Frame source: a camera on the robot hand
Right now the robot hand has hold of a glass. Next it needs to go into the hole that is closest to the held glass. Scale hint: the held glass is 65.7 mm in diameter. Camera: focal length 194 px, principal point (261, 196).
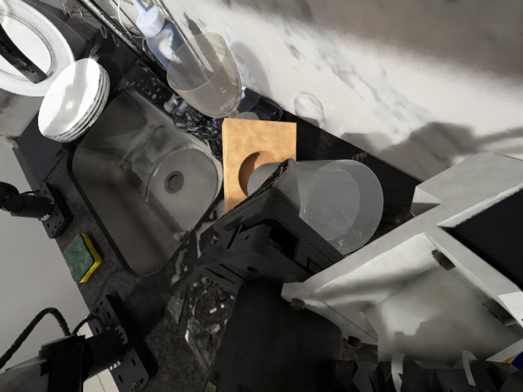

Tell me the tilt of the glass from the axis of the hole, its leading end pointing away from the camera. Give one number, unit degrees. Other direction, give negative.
0
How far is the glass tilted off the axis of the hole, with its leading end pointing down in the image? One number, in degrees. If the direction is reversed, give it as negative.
-1
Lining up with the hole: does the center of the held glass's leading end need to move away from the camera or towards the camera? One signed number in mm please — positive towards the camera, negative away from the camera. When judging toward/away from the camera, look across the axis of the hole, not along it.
7.1
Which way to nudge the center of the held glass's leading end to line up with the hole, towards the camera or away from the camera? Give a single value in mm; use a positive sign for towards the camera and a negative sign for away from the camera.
7.1
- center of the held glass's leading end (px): (271, 187)
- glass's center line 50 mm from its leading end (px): (286, 191)
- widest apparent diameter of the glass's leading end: 50 px
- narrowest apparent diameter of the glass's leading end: 46 px
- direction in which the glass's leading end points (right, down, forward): [-0.28, -0.14, 0.95]
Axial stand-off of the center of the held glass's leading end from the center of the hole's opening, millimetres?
Hard to tell from this far: roughly 7 to 35 mm. A closer look would help.
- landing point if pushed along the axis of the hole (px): (267, 186)
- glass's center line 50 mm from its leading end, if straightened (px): (286, 190)
